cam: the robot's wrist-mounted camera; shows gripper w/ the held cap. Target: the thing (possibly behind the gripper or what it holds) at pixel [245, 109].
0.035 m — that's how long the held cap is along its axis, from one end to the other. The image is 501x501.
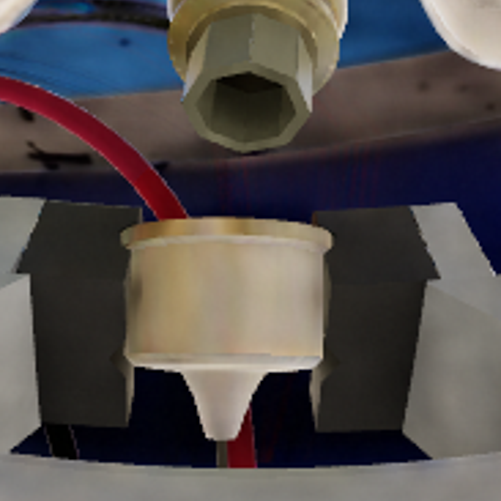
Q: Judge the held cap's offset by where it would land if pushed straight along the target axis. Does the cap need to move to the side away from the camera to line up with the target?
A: No

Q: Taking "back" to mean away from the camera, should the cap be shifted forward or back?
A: forward

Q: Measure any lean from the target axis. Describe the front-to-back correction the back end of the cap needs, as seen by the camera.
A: Leaning toward the camera

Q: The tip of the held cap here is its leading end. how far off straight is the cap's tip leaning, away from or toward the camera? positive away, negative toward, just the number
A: -26°

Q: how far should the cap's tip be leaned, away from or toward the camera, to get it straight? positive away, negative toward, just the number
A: +26°

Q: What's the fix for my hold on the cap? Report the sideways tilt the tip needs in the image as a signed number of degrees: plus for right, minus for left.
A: 6°

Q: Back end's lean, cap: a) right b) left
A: a
